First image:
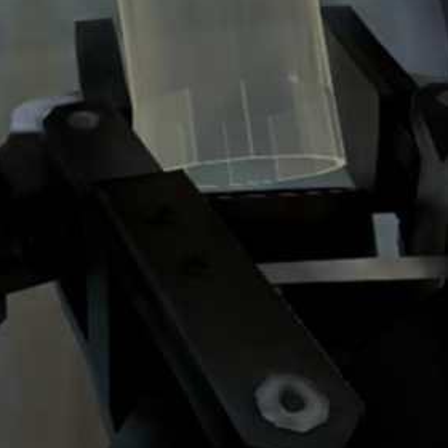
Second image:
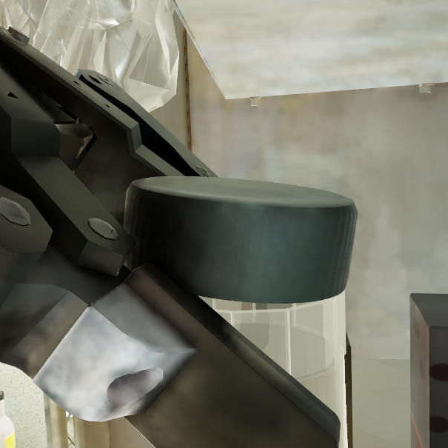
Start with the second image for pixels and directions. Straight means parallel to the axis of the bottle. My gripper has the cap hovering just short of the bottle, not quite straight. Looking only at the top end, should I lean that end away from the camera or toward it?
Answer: Away from the camera.

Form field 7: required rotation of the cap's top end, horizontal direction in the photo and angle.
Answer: Left, 8°

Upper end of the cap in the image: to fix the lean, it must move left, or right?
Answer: left

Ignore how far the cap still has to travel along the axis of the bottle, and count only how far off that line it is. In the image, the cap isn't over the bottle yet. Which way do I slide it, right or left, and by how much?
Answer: Right, 2 mm

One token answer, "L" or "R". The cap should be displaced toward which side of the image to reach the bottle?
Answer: R

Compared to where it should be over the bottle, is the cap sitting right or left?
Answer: left
